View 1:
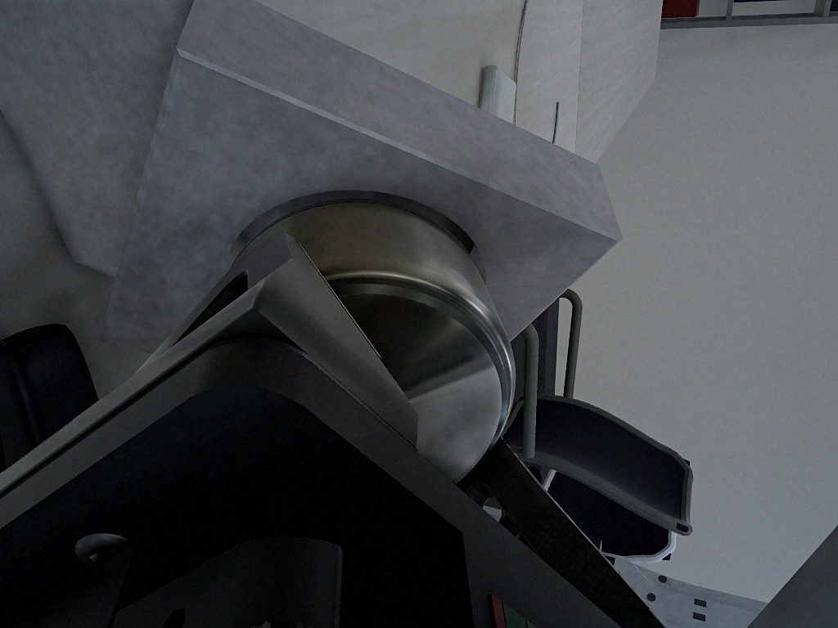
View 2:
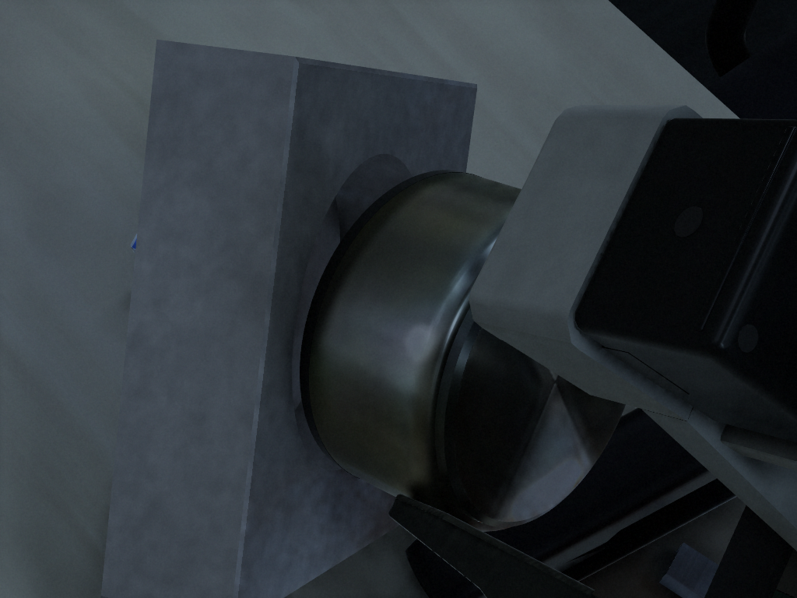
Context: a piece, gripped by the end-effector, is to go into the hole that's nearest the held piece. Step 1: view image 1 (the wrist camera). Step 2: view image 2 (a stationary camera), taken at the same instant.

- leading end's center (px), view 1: (356, 324)
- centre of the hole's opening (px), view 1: (357, 289)
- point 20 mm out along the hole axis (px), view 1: (355, 347)
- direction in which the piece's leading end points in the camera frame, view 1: [-0.12, -0.51, 0.85]
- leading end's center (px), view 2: (418, 326)
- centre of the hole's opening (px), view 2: (364, 313)
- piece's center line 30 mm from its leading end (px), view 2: (523, 369)
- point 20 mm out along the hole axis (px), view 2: (447, 329)
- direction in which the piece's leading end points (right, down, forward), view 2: [-0.72, -0.28, 0.64]
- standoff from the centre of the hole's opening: 13.5 mm
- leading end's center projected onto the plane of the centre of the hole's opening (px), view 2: (362, 316)
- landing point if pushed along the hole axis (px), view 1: (357, 286)

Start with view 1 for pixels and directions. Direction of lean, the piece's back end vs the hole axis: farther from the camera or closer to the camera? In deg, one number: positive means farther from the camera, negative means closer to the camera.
-21

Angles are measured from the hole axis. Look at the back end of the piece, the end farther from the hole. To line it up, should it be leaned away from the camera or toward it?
Away

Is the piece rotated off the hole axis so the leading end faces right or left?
left

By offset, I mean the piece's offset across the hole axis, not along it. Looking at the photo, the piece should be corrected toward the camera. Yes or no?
No

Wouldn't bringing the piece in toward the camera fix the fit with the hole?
No
